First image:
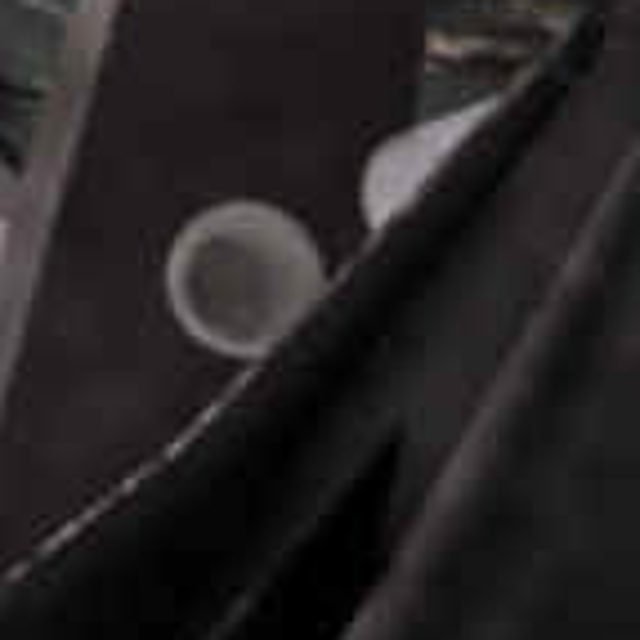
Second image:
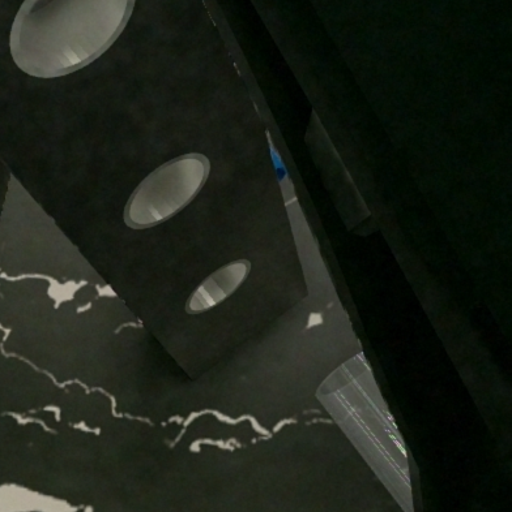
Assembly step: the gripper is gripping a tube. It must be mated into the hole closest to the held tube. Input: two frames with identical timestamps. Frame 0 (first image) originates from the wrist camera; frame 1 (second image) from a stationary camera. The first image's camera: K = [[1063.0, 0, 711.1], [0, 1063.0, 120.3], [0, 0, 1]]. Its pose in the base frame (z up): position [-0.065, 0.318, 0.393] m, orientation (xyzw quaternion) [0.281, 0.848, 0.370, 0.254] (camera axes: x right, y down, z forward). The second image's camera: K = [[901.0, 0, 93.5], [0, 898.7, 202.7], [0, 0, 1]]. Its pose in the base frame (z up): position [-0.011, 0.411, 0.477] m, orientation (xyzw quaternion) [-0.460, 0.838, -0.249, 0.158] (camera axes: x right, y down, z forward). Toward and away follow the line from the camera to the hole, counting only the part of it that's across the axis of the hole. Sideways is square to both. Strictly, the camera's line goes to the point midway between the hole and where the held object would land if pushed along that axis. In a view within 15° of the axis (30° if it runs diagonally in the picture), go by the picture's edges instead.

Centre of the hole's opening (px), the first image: [249, 277]
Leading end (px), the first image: [422, 198]
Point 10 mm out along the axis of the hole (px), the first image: [286, 260]
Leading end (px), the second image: [347, 373]
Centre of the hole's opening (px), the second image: [167, 192]
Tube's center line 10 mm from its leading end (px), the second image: [390, 426]
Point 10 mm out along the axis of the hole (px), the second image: [199, 231]
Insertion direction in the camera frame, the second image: [-0.53, -0.69, 0.49]
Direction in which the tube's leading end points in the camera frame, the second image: [-0.48, -0.69, 0.53]
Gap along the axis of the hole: 45 mm
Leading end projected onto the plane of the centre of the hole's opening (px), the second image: [179, 175]
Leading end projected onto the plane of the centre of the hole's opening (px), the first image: [217, 290]
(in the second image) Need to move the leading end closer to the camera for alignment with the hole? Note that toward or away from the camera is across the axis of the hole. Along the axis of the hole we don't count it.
No
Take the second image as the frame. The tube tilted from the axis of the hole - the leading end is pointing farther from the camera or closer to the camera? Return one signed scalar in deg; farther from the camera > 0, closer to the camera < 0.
3
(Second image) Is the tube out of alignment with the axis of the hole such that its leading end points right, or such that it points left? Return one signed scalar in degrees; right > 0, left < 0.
2
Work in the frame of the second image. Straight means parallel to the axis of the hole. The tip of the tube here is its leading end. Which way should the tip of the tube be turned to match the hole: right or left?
Left
